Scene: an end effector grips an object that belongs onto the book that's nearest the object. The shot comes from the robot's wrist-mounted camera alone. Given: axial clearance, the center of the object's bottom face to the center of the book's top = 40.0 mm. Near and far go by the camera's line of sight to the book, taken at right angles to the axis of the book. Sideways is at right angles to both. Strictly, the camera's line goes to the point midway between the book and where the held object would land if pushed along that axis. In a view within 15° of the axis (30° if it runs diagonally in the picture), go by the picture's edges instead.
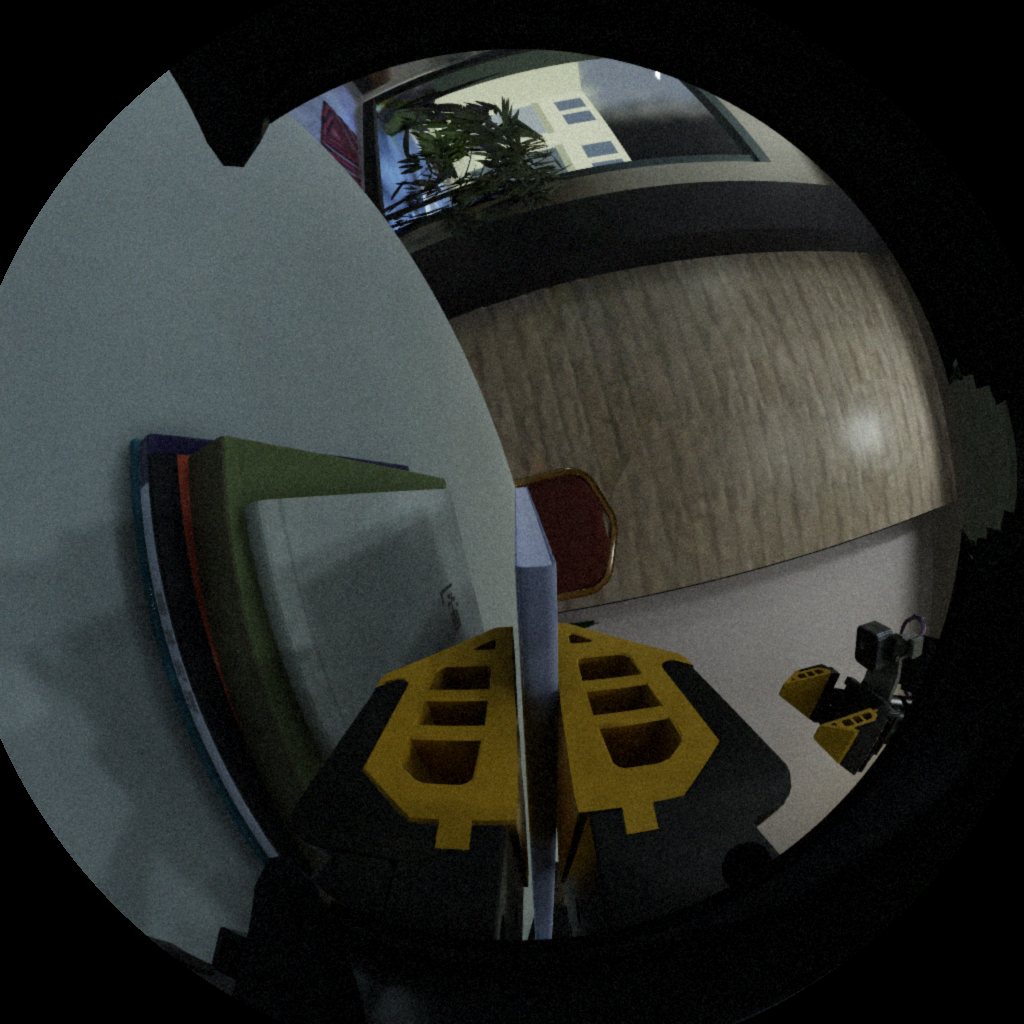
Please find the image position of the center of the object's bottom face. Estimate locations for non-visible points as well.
x=527, y=749

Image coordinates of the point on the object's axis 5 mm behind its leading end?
x=539, y=748

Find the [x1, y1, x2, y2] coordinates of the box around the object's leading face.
[514, 486, 536, 968]

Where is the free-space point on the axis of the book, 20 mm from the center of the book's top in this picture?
x=485, y=706

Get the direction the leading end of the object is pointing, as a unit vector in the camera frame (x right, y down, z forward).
[-1.00, 0.05, 0.02]

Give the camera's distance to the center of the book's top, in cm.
19.4 cm

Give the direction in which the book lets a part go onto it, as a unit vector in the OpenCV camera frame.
[-0.95, 0.20, 0.24]

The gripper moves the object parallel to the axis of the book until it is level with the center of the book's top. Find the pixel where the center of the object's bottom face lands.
x=443, y=749

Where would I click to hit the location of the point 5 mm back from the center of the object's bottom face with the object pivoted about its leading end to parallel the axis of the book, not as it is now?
x=538, y=748

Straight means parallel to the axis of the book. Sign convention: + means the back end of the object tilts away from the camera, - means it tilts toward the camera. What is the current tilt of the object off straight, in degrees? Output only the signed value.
+16

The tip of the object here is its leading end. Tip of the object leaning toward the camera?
Yes

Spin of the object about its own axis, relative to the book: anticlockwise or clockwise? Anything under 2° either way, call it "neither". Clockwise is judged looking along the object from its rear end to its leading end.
Anticlockwise

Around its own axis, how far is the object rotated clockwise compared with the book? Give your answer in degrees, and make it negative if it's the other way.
-6

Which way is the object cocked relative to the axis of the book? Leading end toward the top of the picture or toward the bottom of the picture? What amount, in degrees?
Up, 1°

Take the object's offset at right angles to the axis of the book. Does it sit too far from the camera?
No.
